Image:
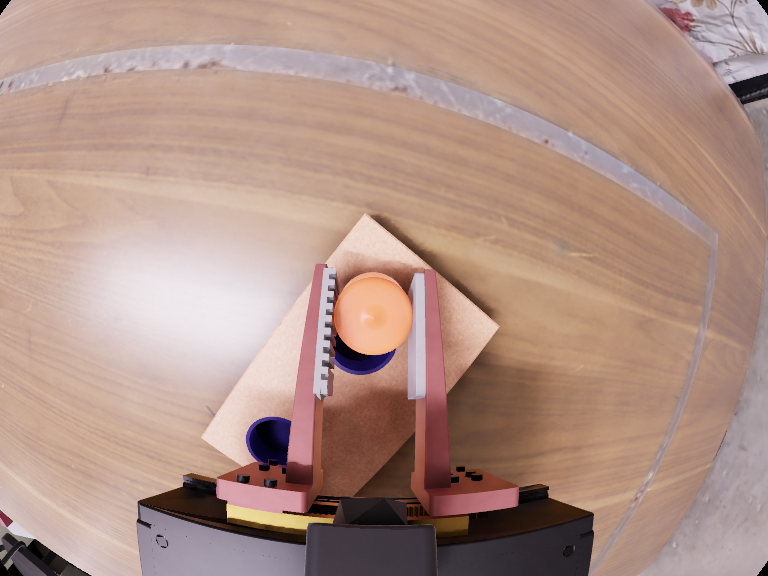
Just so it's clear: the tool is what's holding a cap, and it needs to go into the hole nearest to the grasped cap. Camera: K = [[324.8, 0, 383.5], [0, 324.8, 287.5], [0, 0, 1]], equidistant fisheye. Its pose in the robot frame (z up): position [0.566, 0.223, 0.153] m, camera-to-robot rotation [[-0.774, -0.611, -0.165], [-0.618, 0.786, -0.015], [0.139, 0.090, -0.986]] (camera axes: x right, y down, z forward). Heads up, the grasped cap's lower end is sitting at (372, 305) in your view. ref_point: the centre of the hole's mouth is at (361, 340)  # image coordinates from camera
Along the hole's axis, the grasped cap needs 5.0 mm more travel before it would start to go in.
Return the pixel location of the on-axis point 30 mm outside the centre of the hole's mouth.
(367, 362)

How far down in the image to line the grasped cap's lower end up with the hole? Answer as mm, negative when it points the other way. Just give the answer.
+16

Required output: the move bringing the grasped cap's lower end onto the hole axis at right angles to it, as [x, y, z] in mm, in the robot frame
[-6.3, 15.0, 0.0]

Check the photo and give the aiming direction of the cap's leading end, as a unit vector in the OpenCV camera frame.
[-0.04, -0.10, 0.99]

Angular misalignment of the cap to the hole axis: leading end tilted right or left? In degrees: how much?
5° right

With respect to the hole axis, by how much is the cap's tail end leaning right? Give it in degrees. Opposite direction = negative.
-5

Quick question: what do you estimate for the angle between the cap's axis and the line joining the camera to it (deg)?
9

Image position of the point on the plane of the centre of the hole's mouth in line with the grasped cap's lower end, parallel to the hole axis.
(371, 304)

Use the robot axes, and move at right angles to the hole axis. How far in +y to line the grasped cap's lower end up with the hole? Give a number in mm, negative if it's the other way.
+15

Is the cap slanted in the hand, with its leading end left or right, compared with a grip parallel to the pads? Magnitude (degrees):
0°

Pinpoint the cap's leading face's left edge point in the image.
(339, 305)

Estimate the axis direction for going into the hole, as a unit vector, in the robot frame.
[0.00, 0.00, -1.00]

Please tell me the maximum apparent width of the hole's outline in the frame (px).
65

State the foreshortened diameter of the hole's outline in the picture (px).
62

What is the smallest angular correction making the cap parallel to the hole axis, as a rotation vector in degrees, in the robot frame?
[4, -4, 0]
